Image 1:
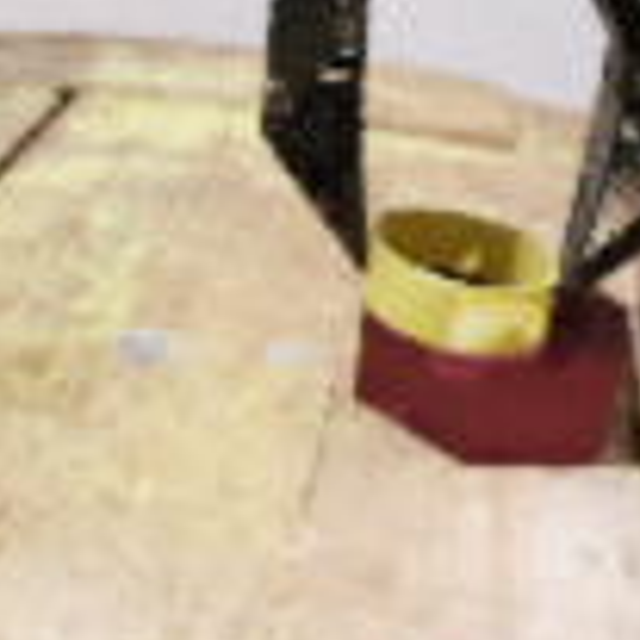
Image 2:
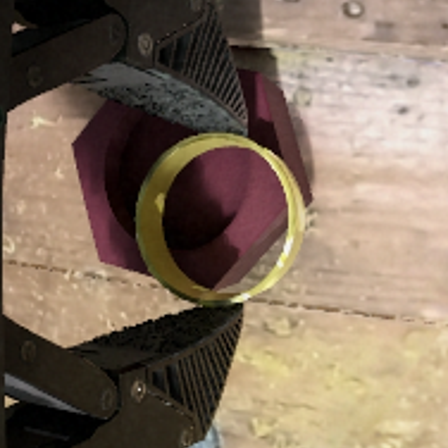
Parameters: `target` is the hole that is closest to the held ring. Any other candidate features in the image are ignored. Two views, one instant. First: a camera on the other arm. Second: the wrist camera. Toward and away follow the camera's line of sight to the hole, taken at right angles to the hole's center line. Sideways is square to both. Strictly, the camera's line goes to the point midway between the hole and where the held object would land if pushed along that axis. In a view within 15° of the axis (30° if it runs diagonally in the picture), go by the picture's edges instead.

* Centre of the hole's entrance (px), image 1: (503, 299)
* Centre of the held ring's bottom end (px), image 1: (454, 308)
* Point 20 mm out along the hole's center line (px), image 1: (514, 240)
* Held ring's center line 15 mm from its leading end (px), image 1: (462, 263)
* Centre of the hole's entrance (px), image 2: (173, 168)
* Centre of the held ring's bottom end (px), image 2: (229, 219)
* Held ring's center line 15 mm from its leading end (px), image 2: (216, 219)
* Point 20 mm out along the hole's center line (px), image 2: (149, 164)
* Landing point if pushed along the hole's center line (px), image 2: (233, 219)
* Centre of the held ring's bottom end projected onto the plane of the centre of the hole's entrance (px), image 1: (452, 322)
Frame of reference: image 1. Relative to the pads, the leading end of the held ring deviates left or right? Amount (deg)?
0.0 degrees
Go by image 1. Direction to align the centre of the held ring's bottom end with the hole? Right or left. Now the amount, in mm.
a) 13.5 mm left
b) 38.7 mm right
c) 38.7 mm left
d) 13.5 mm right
d
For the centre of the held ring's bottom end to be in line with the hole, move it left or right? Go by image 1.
Right
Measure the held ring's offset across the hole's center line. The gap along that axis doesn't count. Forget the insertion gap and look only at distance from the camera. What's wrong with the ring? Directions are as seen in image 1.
Too close to the camera.
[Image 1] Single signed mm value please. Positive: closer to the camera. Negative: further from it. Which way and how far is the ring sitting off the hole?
24.4
